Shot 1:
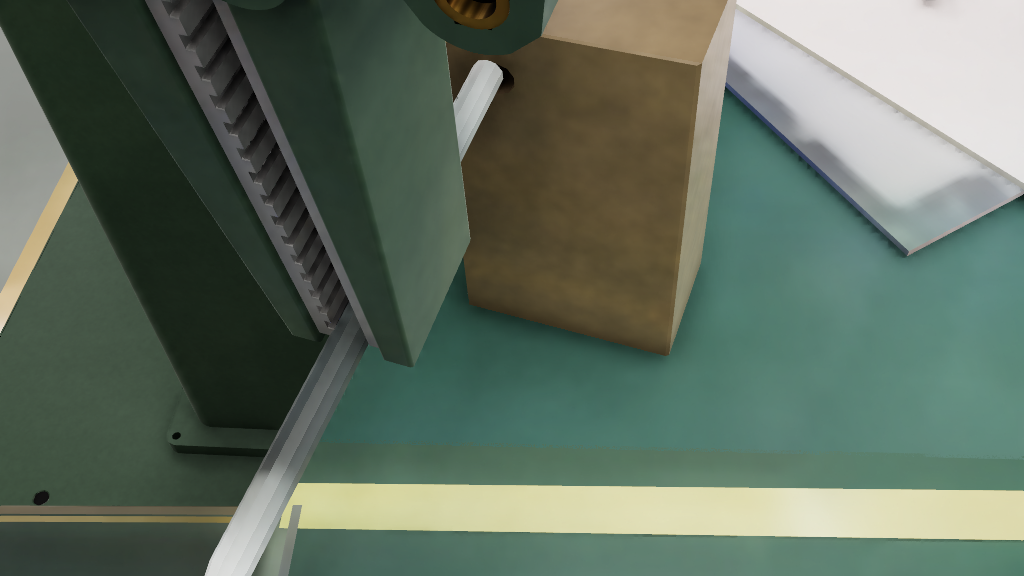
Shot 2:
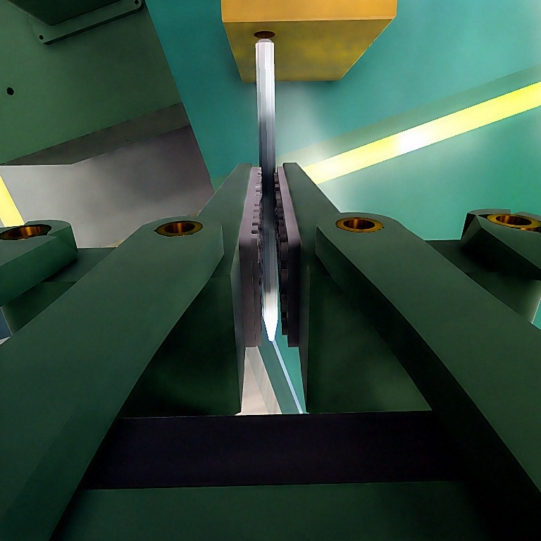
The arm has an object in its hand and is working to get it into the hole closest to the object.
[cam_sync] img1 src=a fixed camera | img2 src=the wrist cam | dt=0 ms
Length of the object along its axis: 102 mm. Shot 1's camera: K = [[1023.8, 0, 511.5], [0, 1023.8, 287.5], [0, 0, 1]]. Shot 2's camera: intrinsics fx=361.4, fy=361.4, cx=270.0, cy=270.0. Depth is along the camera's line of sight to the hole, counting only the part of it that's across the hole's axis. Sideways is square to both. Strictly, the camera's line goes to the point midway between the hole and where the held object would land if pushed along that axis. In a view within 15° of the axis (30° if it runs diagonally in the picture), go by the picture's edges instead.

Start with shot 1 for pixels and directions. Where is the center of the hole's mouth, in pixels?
(497, 79)
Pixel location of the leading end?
(490, 68)
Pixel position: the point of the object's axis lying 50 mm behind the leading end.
(369, 300)
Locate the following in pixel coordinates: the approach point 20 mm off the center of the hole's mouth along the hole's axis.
(453, 152)
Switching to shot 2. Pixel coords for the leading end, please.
(264, 39)
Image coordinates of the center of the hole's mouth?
(264, 34)
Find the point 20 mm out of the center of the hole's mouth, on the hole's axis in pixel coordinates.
(266, 107)
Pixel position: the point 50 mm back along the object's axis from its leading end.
(268, 210)
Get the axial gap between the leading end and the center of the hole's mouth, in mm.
3 mm
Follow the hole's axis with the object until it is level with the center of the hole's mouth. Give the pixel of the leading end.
(264, 29)
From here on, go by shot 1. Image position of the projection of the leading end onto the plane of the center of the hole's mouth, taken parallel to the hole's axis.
(495, 59)
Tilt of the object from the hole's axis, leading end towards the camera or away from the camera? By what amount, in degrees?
towards, 6 degrees
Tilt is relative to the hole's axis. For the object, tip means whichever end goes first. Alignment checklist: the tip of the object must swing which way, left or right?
right
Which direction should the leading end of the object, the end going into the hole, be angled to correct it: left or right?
right
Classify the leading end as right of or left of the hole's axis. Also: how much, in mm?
left, 2 mm
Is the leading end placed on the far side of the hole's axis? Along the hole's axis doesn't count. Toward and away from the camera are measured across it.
no
